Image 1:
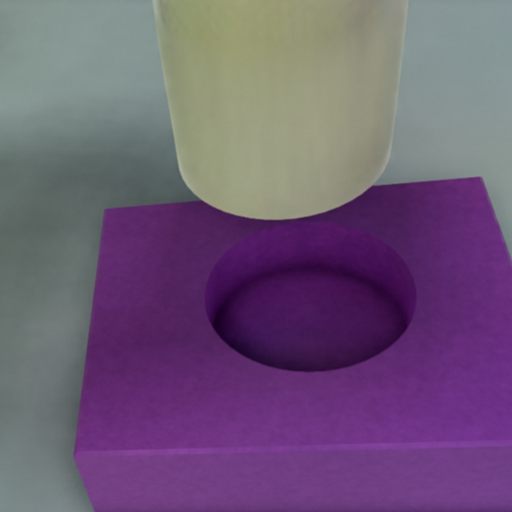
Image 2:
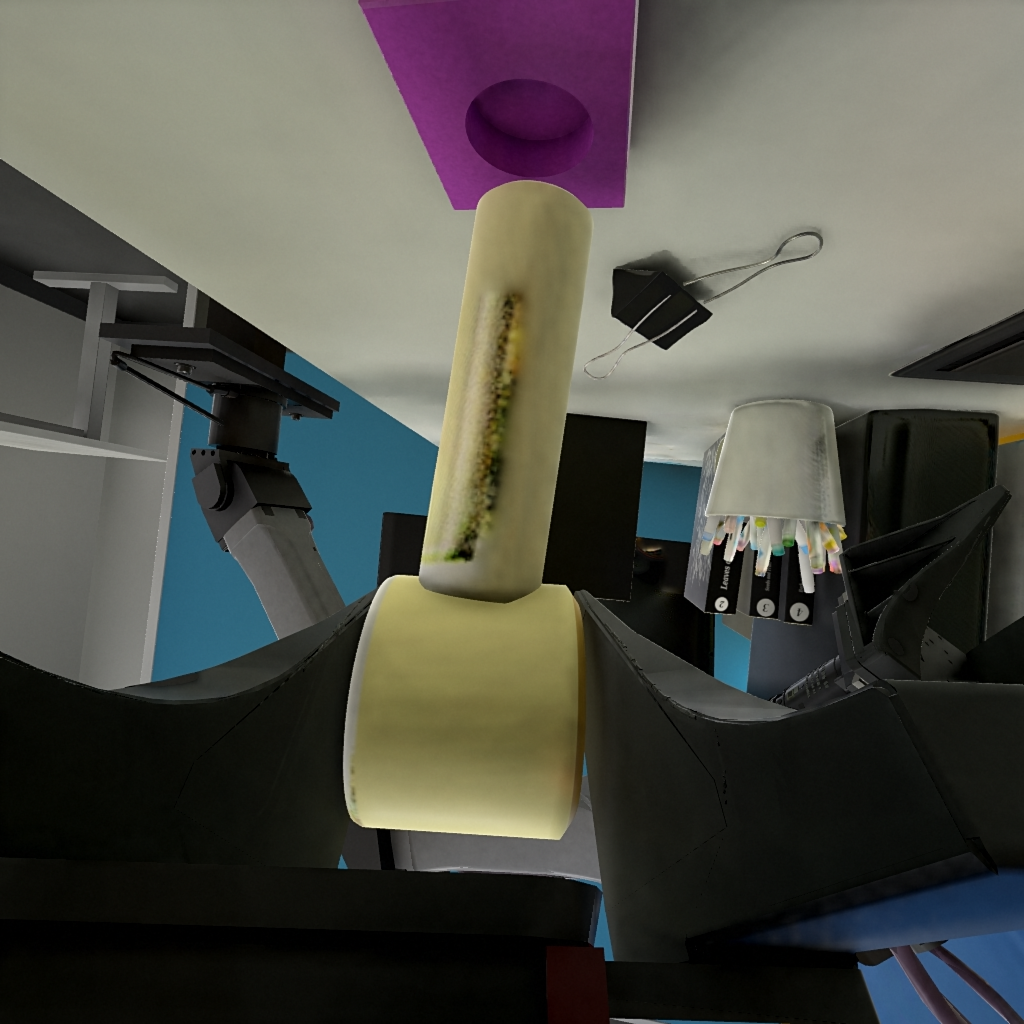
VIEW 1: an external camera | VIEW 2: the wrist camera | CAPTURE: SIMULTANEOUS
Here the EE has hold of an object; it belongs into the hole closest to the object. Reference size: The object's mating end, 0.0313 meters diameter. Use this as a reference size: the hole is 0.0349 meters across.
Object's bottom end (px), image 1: [281, 163]
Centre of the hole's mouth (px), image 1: [307, 290]
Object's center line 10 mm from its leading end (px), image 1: [280, 106]
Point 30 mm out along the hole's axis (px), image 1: [308, 146]
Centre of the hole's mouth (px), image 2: [529, 134]
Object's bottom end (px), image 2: [533, 212]
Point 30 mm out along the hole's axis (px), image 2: [518, 241]
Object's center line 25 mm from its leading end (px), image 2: [523, 306]
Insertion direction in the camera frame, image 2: [0.10, -0.99, 0.03]
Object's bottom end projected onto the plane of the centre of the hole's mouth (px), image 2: [542, 122]
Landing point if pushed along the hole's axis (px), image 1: [283, 275]

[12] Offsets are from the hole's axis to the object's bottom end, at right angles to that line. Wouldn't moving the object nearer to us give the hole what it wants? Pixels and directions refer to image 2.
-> No

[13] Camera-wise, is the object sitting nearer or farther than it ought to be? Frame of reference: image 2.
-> nearer

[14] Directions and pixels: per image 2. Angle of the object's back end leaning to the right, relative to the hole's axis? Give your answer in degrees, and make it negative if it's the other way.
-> 0

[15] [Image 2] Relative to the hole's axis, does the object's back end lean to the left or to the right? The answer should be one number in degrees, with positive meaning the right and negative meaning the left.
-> 0

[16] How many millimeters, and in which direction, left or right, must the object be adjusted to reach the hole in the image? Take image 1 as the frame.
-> 4.0 mm, right

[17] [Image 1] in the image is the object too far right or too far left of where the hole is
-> too far left
